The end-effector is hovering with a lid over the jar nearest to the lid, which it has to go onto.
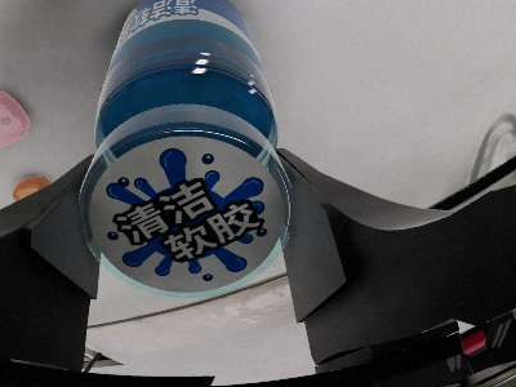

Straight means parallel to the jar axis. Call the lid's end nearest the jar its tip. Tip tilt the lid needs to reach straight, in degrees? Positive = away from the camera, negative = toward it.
-17°
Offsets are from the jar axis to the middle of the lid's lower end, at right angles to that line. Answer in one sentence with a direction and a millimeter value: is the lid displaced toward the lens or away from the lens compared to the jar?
It is displaced 10 mm away from the lens.
